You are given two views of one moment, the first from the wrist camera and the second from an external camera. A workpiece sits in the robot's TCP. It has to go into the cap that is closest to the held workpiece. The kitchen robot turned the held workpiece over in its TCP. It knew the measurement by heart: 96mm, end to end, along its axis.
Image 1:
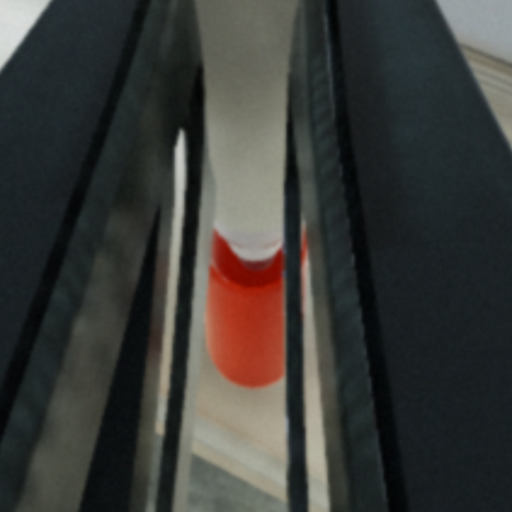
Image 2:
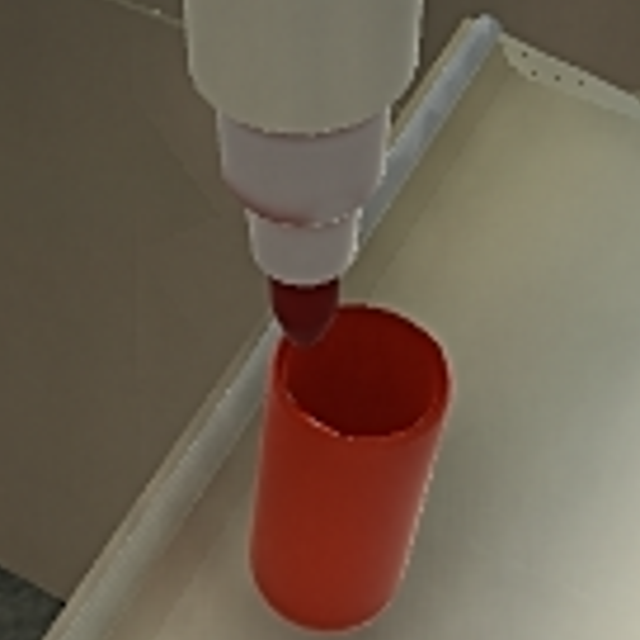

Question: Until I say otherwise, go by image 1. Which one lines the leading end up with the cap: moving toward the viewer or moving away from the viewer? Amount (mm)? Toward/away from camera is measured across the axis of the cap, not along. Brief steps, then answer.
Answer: Image 1: leading end at (257, 262), cap at (254, 241)
Image 2: leading end at (304, 339), cap at (361, 371)
Let g be the gap along the axis, d the offset away from image 1's camera, and s the offset to the right in image 1
s ≈ 0.2 mm
In image 1 it looks -1.9 mm out along the axis: 0.44 g + 0.9 d = -1.9
In image 2 it looks 1.3 mm out along the axis: 0.64 g + 0.13 d - 0.76 s = 1.3
Solving: g = 3.0 mm, d = -3.6 mm
So: 3.6 mm away

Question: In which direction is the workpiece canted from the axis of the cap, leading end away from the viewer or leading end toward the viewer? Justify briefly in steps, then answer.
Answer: If it were straight, the workpiece would be seen about 25° from end-on
It's seen about 21° from end-on
Its top leans 25 - 21 = 4° toward the viewer, so its leading end points away from the viewer
So: Away
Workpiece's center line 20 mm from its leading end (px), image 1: (252, 171)
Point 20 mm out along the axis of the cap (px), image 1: (250, 135)
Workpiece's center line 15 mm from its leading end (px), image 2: (303, 142)
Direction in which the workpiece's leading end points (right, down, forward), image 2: [0.06, 0.66, 0.75]
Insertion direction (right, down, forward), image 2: [-0.02, 0.66, 0.75]
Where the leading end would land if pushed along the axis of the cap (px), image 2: (301, 373)
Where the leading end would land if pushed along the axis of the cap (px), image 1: (257, 277)
